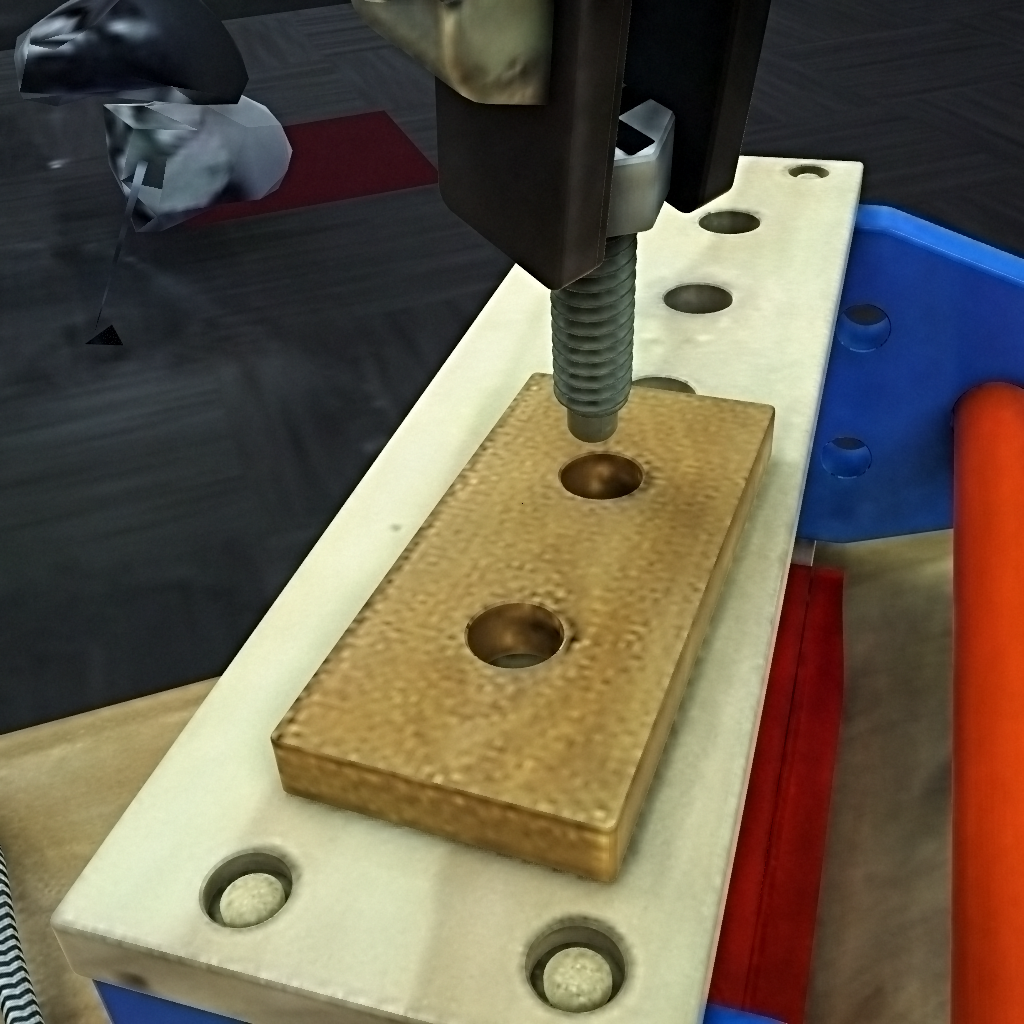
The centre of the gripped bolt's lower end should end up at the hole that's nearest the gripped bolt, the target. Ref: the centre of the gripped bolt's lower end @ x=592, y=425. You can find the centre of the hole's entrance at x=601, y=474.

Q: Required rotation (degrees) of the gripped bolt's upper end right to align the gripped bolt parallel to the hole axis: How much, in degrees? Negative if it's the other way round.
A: -0.8

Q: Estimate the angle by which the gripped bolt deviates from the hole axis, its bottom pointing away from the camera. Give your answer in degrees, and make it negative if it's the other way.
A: 16.1

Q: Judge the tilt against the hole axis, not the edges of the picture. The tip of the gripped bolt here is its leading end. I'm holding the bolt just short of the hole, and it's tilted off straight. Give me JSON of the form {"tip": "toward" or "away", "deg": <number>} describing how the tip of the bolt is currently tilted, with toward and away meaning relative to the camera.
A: {"tip": "away", "deg": 16.1}

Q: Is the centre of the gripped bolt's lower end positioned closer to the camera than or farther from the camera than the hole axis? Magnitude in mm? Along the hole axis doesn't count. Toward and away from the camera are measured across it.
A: farther, 1.7 mm

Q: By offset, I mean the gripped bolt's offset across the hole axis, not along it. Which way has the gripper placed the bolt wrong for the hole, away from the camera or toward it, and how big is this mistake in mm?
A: Away from the camera, 1.7 mm.
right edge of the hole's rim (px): x=643, y=473
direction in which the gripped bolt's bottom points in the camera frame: [0.05, 0.61, 0.79]
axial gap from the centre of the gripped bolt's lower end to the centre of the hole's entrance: 7.5 mm
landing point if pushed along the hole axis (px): x=593, y=468
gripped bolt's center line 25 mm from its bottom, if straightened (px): x=589, y=266
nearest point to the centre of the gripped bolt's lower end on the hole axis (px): x=600, y=431
